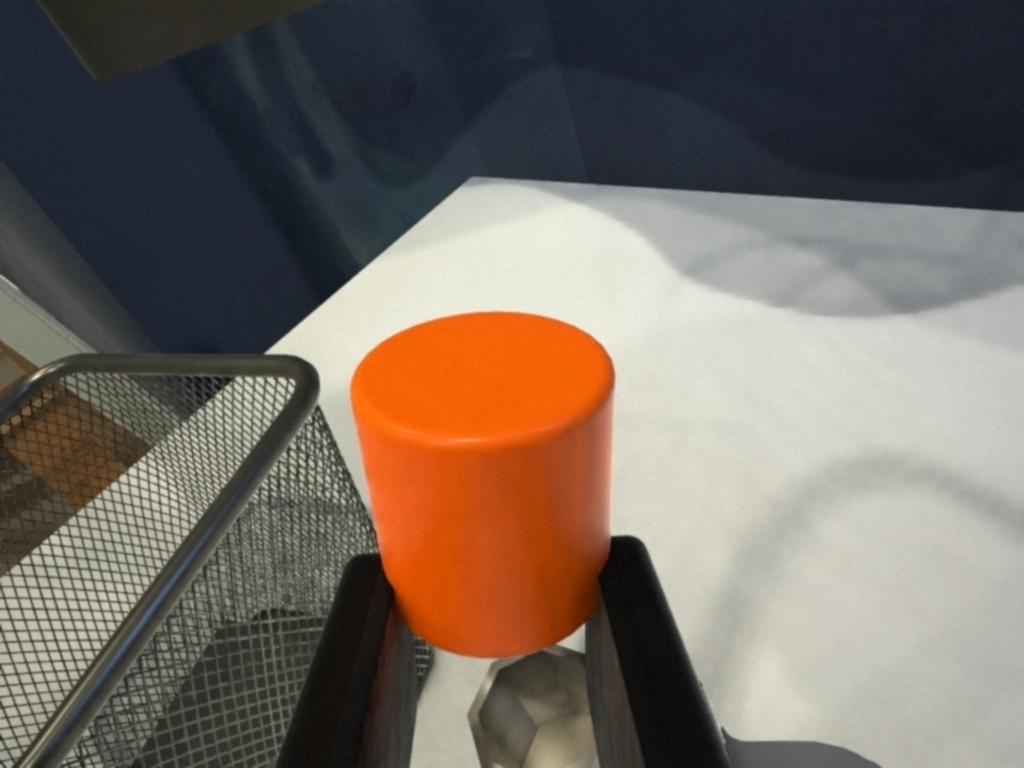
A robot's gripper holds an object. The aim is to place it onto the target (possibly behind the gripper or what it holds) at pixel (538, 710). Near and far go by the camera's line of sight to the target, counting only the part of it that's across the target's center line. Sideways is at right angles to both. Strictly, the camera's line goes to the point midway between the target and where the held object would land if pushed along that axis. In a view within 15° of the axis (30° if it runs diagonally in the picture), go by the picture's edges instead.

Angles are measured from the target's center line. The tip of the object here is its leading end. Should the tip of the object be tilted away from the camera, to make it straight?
Yes

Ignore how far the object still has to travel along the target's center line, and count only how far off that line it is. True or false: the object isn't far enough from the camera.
False

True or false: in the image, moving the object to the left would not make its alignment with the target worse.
True

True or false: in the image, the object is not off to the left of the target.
True

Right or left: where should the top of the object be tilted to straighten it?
left
